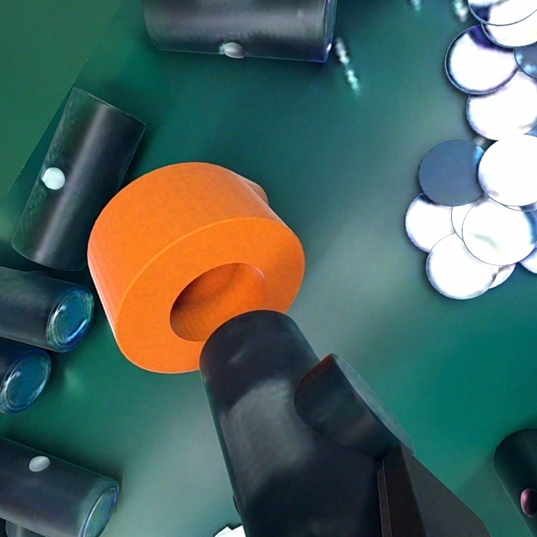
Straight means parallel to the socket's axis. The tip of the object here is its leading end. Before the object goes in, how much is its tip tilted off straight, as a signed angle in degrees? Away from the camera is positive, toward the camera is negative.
+16°
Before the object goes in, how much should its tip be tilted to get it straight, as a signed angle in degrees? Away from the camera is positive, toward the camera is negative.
-16°
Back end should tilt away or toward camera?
away
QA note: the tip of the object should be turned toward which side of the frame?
Left
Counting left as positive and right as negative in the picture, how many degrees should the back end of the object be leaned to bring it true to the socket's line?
-6°
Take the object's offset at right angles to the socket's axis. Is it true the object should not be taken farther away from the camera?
No
